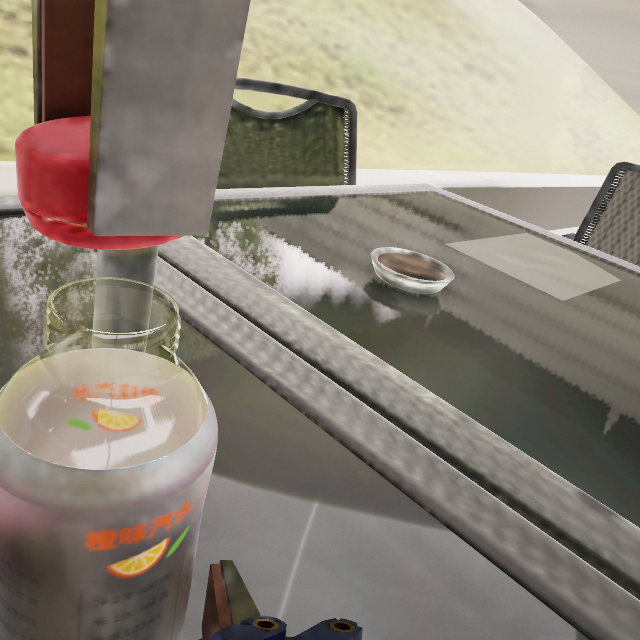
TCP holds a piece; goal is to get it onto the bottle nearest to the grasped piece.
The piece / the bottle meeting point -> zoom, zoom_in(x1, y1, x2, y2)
zoom_in(0, 100, 290, 390)
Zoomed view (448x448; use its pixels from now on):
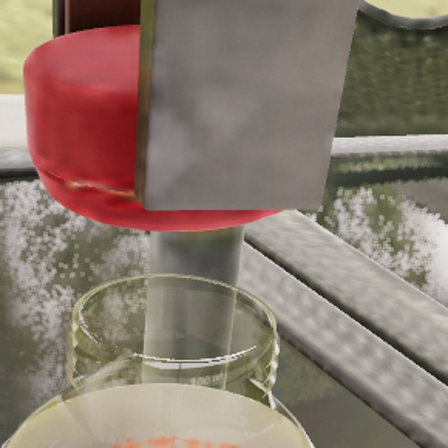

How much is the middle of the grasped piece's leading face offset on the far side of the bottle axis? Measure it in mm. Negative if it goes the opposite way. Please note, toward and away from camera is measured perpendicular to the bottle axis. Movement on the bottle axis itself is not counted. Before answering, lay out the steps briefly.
Lower end at [186, 179], bottle at [178, 314]
Gap along the axis ≈ 21.5 mm
Pushed straight on, it lands at [177, 310]
Its miss has a component of 4.7 px away from the camera
Scale that way ≈ 2.95 px/mm
Offset = 4.7 / 2.95 = 1.6 mm
=> +1.6

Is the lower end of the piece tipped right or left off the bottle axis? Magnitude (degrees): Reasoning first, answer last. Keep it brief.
Lower end at [186, 179]
10 mm back along its center line: [179, 112]
If it were straight, that would be at [191, 112]
The difference has a component of 11.2 px left
At about 7.61 px/mm, that's 11.2 / 7.61 = 1.5 mm
Its top leans asin(1.5 / 10) = 9° that way, so its lower end points right
=> 9° right

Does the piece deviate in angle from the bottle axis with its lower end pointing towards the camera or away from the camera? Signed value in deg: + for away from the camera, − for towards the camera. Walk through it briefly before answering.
If it were straight, the piece would be seen about 71° from end-on
It's seen about 67° from end-on
Its top leans 71 - 67 = 4° towards the camera, so its lower end points away from the camera
=> +4

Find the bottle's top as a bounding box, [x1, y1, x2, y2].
[72, 273, 276, 363]

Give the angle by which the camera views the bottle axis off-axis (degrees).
62

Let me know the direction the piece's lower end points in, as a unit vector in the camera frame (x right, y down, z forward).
[-0.10, 0.84, 0.54]
